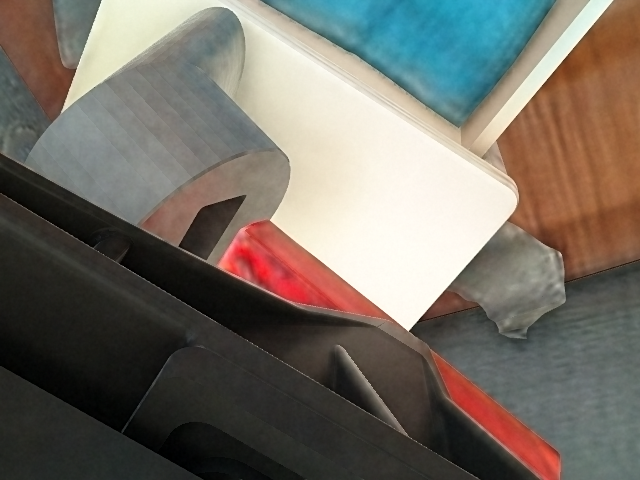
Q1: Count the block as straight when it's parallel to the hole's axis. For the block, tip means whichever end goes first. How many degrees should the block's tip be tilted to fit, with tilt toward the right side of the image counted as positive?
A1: 8°

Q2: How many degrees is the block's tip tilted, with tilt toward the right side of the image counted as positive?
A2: -8°

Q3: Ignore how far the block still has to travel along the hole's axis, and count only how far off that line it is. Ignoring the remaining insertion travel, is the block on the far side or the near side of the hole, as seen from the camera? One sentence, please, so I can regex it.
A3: It is on the near side.

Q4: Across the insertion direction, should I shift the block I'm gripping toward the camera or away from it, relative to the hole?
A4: I should shift it away from the camera.

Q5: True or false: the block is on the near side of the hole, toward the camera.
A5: True

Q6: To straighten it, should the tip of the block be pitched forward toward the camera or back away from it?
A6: The tip should be pitched back away from the camera.

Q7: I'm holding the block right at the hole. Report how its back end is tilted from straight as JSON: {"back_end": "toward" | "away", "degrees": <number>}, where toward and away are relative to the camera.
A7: {"back_end": "away", "degrees": 4}

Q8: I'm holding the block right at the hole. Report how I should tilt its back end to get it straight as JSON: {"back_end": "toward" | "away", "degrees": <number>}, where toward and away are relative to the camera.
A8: {"back_end": "toward", "degrees": 4}
